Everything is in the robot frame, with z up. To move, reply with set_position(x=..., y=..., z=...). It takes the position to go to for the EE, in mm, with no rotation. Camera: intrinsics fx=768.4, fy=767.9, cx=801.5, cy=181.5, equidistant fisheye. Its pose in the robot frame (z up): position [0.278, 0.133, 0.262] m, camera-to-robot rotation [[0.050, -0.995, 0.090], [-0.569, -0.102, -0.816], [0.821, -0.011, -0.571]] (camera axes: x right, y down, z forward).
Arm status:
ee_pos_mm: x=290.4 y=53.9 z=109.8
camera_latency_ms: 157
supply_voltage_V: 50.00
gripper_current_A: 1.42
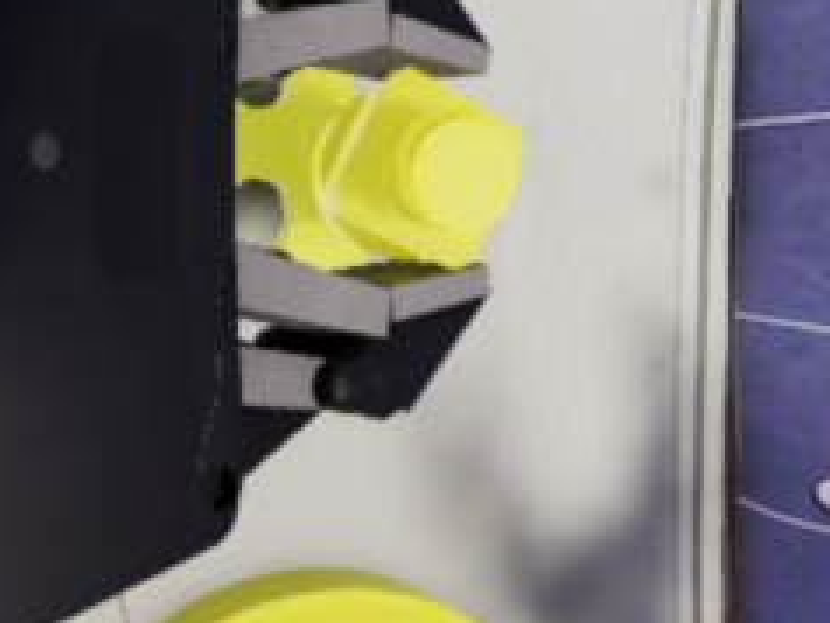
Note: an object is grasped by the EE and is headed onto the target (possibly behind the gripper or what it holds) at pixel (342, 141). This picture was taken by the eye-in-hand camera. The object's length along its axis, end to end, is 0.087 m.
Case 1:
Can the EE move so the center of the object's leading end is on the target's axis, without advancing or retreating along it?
set_position(x=300.6, y=55.4, z=109.8)
